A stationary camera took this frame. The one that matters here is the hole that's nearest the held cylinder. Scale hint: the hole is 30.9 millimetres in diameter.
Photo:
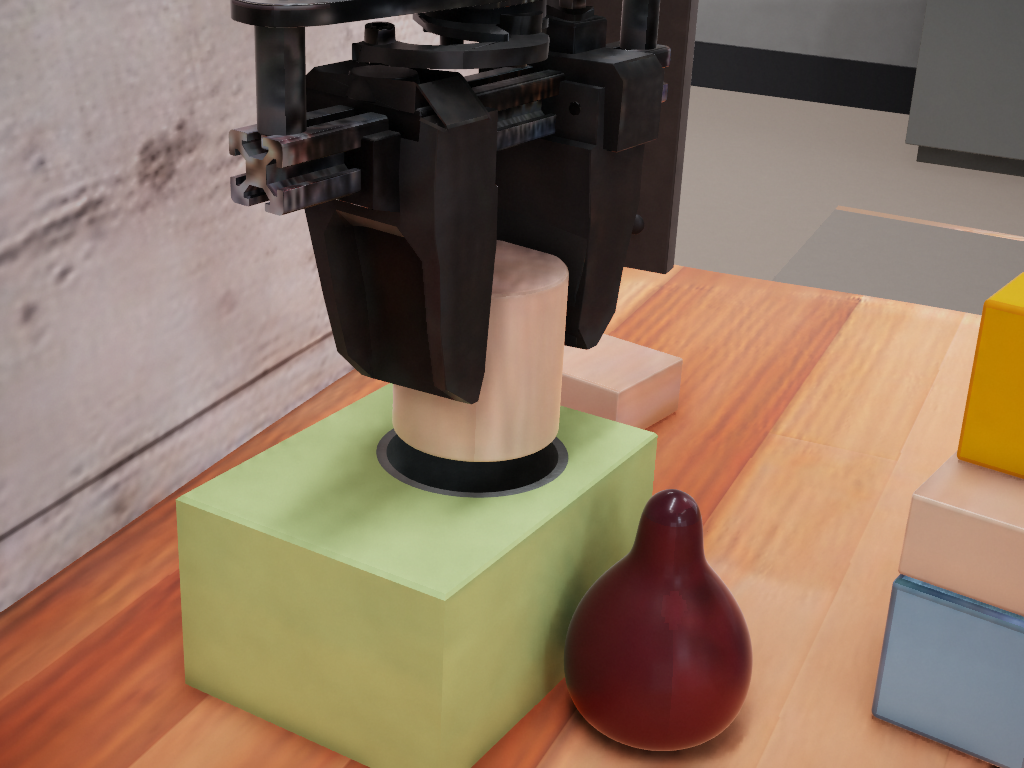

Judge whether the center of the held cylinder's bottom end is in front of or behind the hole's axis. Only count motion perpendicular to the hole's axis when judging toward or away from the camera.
In front
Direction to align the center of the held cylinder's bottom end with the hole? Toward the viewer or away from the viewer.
Away
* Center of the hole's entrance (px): [472, 452]
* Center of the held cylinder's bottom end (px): [475, 426]
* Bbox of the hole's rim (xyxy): [386, 416, 558, 492]
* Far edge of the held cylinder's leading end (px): [476, 392]
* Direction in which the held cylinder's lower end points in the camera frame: [-0.05, 0.92, 0.40]
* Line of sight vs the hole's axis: 64°
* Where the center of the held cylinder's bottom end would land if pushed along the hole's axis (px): [474, 459]
